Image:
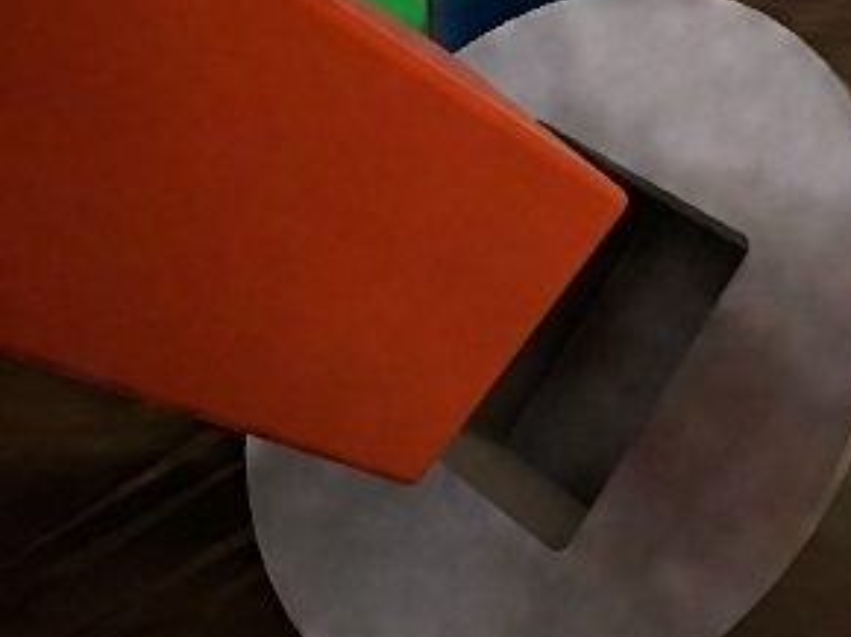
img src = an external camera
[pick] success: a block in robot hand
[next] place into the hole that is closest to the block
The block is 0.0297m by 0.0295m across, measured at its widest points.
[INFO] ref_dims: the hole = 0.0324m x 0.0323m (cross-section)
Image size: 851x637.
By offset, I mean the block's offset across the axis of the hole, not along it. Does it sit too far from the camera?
Yes.
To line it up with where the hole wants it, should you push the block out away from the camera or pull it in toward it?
Pull in
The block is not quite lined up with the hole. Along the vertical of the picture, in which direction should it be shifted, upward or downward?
Downward
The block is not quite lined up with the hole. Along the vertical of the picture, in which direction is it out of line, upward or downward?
Upward
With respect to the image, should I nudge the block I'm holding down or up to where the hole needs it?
down
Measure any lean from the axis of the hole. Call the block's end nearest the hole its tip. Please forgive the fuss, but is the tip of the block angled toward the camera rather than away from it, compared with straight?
Yes
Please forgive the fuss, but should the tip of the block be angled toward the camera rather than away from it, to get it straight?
No
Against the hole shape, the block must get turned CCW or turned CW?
CCW
